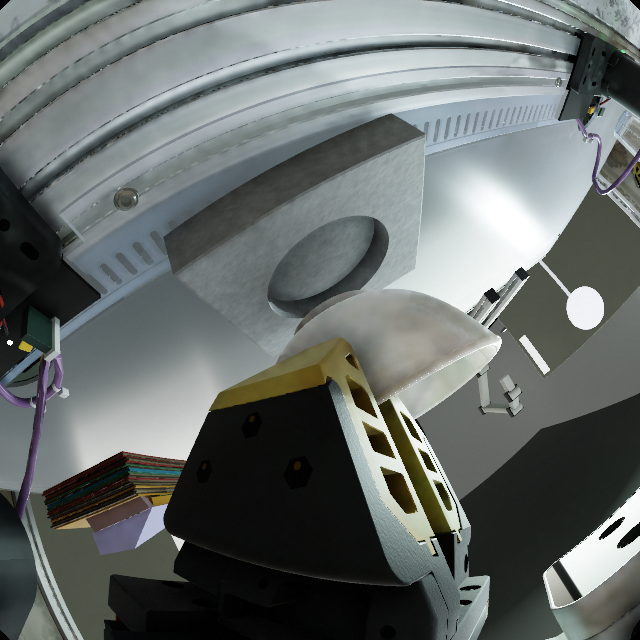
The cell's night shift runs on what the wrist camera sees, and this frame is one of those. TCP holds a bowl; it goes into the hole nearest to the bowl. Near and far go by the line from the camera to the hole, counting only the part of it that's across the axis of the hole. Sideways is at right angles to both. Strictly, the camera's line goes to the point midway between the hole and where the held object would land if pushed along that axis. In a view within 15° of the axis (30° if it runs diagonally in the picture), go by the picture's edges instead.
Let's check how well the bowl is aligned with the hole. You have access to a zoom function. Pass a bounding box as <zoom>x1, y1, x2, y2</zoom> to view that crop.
<zoom>100, 140, 440, 480</zoom>
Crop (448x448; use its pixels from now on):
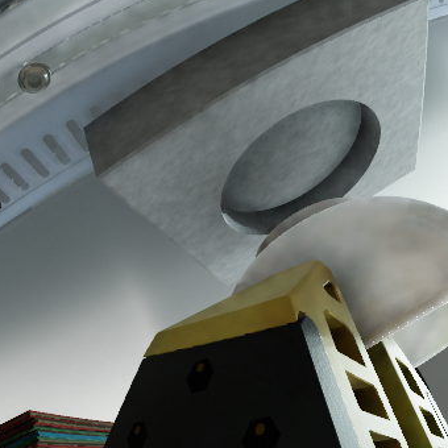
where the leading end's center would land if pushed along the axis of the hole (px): x=270, y=179
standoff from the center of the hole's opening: 35.5 mm
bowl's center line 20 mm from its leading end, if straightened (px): x=339, y=281

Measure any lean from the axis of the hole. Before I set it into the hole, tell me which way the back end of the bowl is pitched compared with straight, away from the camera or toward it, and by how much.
Toward the camera by 4°
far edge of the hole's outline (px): x=327, y=209

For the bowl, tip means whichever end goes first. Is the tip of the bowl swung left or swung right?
It's swung right.

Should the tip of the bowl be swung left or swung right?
It should be swung left.
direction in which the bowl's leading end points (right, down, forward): [-0.42, -0.76, 0.49]
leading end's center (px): x=312, y=240
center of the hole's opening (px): x=305, y=174

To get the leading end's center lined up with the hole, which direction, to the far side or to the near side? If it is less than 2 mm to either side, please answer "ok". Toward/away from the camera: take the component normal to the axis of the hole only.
far side

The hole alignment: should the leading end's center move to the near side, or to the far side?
far side
